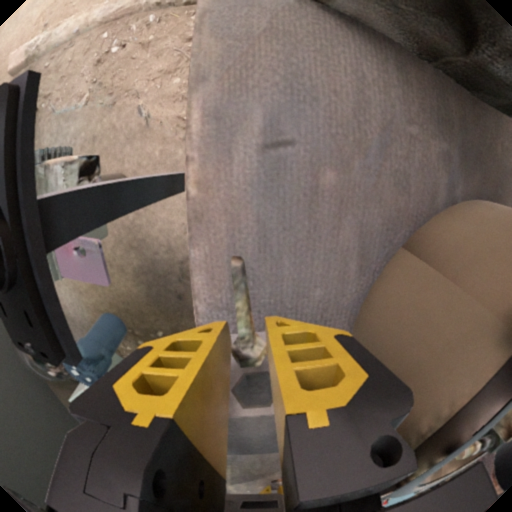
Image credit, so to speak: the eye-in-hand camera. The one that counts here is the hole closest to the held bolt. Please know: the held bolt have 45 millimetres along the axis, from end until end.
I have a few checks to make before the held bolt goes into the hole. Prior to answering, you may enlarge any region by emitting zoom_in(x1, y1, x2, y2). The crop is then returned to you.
zoom_in(130, 220, 400, 490)
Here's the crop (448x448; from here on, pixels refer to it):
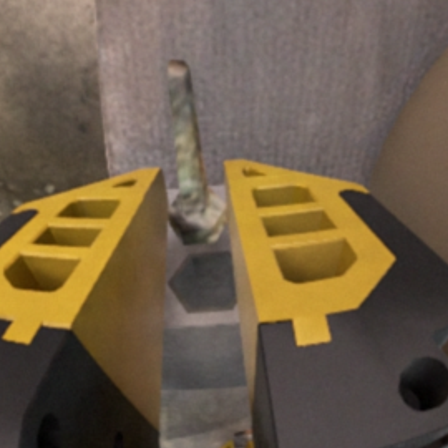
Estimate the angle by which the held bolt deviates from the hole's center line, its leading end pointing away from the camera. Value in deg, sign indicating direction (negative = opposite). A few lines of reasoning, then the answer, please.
If it were straight, the held bolt would be seen about 45° from end-on
It's seen about 39° from end-on
Its rear end leans 45 - 39 = 6° toward the camera, so its leading end points away from the camera
=> 6
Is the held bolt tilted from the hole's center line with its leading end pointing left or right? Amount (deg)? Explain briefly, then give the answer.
Leading end at (198,223)
30 mm back along its center line: (180,133)
If it were straight, that would be at (182,124)
The difference has a component of 2.9 px left
At about 4.74 px/mm, that's 2.9 / 4.74 = 0.6 mm
Its rear end leans asin(0.6 / 30) = 1° that way, so its leading end points right
=> Right, 1°
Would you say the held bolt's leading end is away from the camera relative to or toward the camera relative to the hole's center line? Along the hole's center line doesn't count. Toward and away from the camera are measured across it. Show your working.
Leading end at (198,223), hole at (209,280)
Gap along the axis ≈ 15.8 mm
Pushed straight in, it lands at (205,261)
Its miss has a component of 19.6 px away from the camera
Scale that way ≈ 2.75 px/mm
Offset = 19.6 / 2.75 = 7.1 mm
=> Away
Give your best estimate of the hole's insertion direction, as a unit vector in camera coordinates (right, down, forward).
[0.10, 0.93, 0.36]
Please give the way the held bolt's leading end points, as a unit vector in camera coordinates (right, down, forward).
[0.11, 0.88, 0.47]
